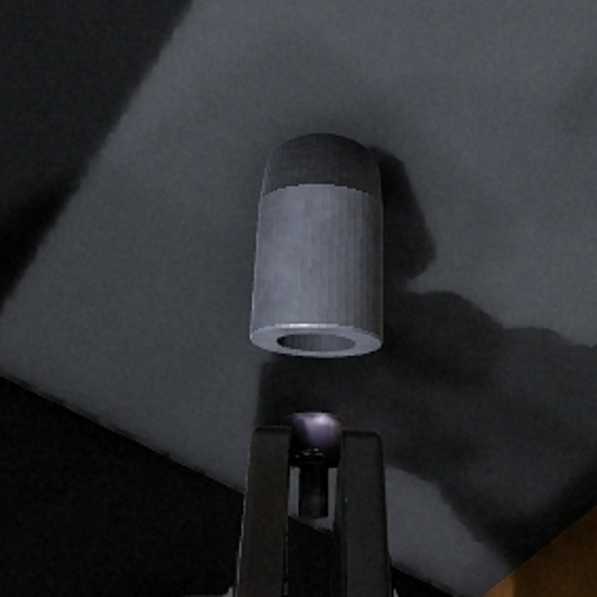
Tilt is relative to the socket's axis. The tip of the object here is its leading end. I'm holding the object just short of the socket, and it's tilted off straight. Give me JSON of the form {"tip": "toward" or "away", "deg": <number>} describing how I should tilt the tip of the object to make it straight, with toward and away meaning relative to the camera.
{"tip": "toward", "deg": 3}

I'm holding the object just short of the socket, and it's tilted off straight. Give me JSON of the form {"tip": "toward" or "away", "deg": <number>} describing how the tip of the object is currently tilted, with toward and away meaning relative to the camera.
{"tip": "away", "deg": 3}
